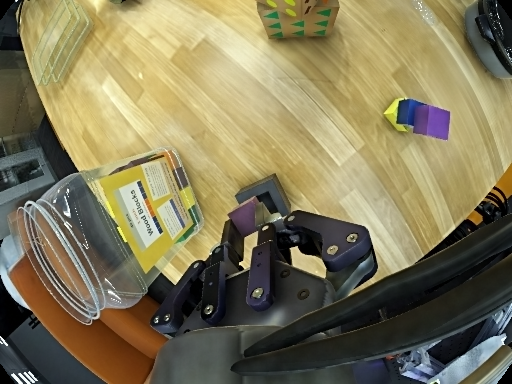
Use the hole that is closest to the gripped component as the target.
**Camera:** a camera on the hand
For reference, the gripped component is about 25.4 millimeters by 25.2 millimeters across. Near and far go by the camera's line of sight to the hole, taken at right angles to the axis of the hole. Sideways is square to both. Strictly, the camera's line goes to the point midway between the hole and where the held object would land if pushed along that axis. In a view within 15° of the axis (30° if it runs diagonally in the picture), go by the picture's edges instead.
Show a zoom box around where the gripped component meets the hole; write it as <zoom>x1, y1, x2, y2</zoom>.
<zoom>200, 140, 300, 240</zoom>
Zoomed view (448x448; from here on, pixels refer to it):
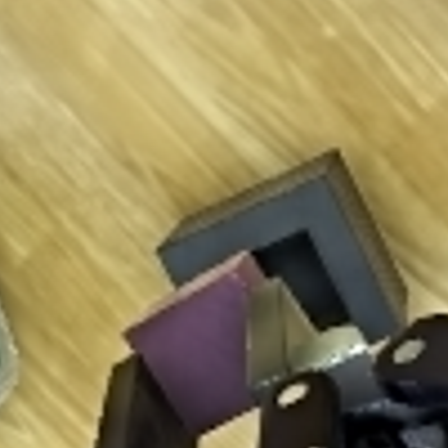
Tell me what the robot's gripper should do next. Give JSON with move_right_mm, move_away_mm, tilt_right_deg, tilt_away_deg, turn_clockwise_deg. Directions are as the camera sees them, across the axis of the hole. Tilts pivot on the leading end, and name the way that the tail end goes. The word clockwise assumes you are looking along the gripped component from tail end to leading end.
{"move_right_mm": 7.9, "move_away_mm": 0.5, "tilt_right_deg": -1, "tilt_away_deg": 12, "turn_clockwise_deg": 4}
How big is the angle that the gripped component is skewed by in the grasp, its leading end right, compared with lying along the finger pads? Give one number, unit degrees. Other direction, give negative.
-0.2
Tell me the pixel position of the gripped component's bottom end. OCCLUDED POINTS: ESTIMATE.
[227, 327]
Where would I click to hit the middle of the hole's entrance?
[281, 296]
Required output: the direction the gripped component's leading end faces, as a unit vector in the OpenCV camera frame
[0.10, -0.14, 0.99]
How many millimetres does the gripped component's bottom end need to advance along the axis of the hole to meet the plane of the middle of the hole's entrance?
Can't tell exactly at this size: about 22 to 46 mm. A closer look would settle it.
